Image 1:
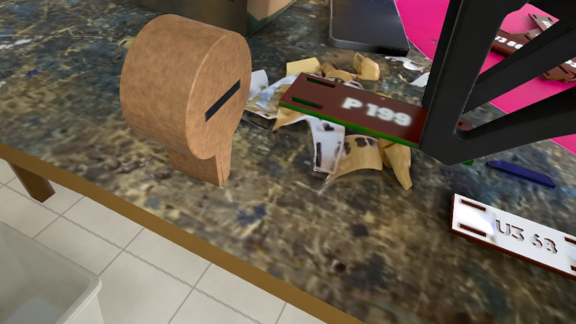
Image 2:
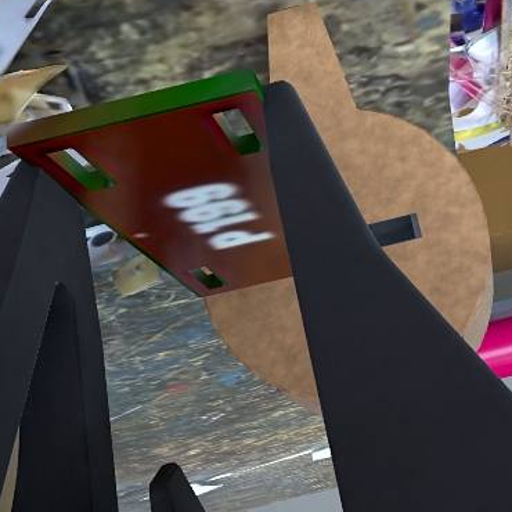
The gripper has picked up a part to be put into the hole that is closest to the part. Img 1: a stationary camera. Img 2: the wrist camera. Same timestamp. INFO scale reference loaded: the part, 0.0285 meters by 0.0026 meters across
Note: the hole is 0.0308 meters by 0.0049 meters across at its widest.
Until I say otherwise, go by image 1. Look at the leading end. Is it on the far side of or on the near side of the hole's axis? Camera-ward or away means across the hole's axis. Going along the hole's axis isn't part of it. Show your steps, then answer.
Image 1: leading end at (290, 87), hole at (224, 99)
Image 2: leading end at (275, 273), hole at (340, 244)
Let g be the gap along the axis, d the offset away from image 1's camera, and s the offset downward in image 1
s ≈ -14.4 mm
In image 1 it looks 26.8 mm out along the axis: 0.91 g + 0.41 d + 0.02 s = 26.8
In image 2 it looks 1.5 mm out along the axis: 0.3 g + 0.76 d + 0.57 s = 1.5
Solving: g = 29.2 mm, d = 1.2 mm
Answer: far side
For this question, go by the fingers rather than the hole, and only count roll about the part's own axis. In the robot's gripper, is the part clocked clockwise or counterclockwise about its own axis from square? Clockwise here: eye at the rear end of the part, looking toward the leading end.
clockwise
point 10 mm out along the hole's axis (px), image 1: (242, 105)
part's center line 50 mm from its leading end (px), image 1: (399, 120)
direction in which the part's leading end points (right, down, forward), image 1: [-0.93, -0.32, 0.20]
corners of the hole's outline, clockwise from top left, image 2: (266, 250), (410, 215), (415, 237), (270, 273)
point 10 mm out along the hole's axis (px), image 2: (333, 231)
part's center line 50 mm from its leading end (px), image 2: (201, 188)
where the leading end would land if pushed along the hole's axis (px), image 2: (305, 307)
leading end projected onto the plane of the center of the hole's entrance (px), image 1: (233, 70)
